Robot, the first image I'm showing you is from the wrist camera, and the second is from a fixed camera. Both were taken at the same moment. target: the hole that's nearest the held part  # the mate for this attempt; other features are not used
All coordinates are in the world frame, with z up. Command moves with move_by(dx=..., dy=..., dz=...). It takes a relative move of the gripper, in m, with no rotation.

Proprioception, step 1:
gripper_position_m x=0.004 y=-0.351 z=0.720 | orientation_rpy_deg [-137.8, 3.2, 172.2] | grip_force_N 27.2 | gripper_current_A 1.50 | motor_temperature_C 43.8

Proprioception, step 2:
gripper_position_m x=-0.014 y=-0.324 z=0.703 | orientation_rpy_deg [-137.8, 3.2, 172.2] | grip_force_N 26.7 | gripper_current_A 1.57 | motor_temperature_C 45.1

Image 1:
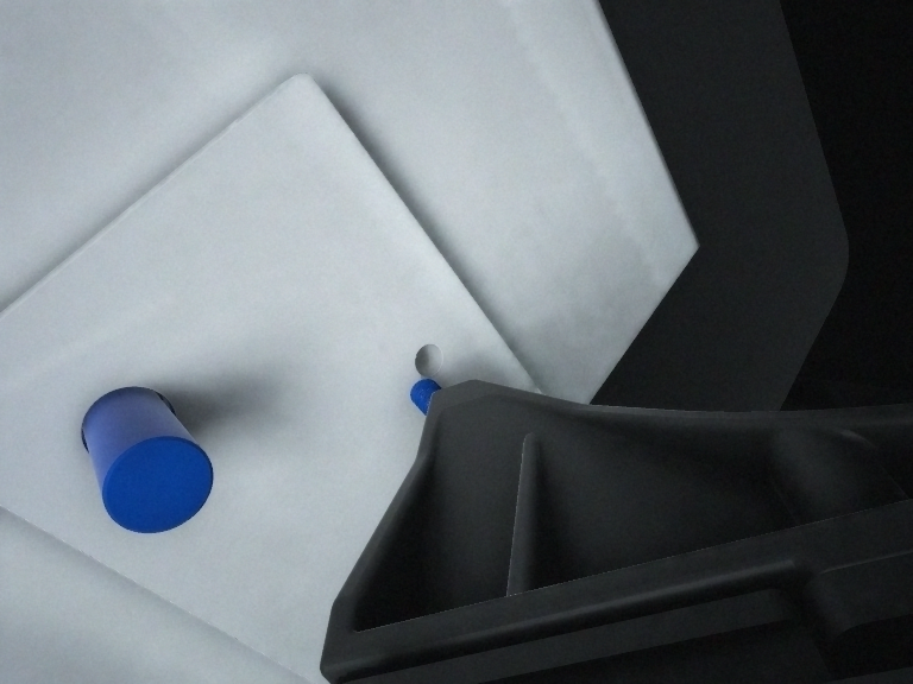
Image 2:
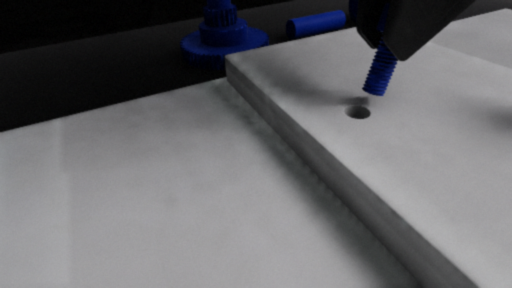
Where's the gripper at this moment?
x=-0.014 y=-0.324 z=0.703

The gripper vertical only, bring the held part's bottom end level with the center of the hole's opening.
move_by(dx=0.000, dy=0.000, dz=-0.004)
